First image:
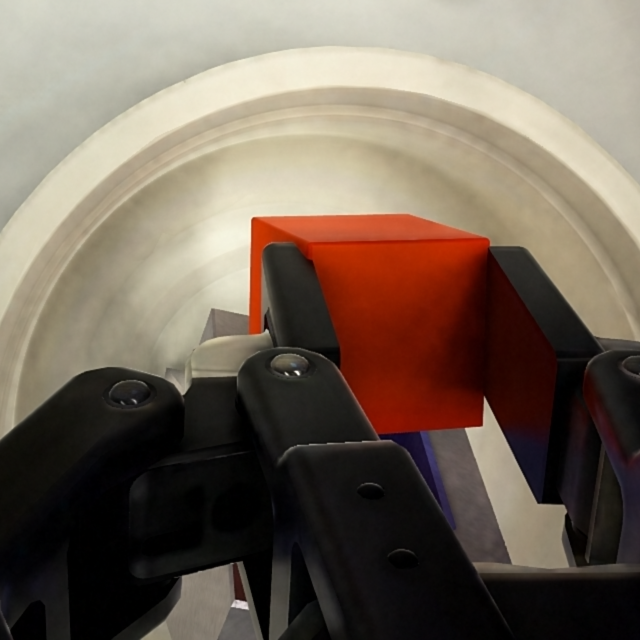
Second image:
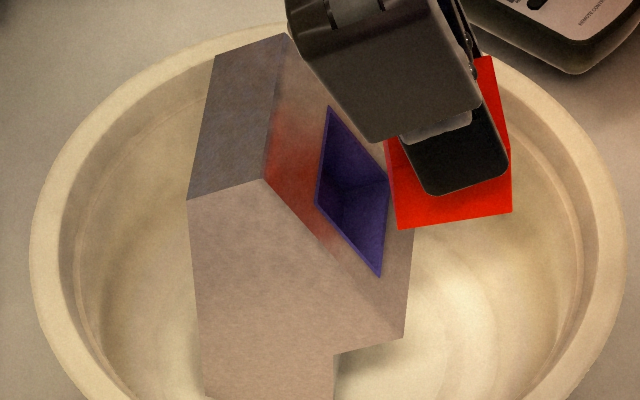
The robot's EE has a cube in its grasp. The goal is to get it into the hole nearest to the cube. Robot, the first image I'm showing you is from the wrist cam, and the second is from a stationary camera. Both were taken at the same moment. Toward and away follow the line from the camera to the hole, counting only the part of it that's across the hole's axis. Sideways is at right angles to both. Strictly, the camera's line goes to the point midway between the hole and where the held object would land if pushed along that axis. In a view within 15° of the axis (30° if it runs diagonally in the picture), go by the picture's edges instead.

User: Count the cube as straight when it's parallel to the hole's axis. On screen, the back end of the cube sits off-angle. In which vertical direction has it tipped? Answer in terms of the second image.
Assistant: Down
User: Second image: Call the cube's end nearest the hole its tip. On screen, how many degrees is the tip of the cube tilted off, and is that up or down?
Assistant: 7.9°, up
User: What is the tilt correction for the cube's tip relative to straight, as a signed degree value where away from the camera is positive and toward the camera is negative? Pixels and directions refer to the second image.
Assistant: +27.4°
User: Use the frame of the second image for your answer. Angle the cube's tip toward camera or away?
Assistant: away
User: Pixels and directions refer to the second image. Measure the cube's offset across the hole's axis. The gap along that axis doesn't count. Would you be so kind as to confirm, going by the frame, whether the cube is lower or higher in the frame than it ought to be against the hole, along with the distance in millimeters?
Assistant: Higher, 7.3 mm
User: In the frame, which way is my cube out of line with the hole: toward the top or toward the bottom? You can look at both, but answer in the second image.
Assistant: top
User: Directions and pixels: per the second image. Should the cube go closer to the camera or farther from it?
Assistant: Farther
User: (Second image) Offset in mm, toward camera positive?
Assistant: 2.4 mm
